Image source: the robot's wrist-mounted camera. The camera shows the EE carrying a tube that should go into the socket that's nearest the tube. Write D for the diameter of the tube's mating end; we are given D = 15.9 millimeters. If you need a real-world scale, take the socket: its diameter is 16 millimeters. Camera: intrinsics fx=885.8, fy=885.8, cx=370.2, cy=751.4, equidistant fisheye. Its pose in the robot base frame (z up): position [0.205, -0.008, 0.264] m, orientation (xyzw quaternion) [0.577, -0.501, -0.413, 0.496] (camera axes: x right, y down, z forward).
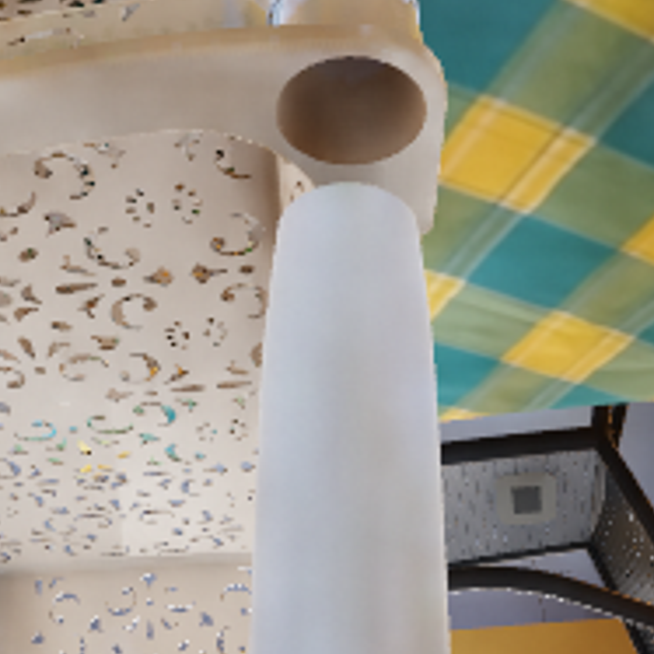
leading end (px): [347, 228]
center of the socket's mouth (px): [350, 113]
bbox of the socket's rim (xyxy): [274, 56, 426, 164]
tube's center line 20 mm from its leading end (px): [348, 371]
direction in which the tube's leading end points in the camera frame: [-0.01, -0.98, 0.18]
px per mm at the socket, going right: 9.3
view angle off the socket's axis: 39°
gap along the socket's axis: 10.2 mm
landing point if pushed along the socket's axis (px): [347, 168]
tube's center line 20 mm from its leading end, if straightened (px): [349, 372]
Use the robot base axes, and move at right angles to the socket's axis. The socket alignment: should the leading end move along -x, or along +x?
+x
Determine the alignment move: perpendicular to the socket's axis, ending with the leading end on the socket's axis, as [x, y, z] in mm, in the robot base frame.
[8.8, 0.8, 0.0]
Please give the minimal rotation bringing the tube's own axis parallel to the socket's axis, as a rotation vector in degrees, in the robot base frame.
[1, -1, 0]
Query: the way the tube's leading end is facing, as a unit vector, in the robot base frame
[-0.01, -0.01, -1.00]
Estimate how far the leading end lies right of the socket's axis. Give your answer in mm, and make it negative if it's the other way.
-0.5
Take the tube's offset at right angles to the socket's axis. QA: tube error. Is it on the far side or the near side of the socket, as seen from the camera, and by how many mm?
Far side, 8.8 mm
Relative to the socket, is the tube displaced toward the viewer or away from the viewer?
Away from the viewer
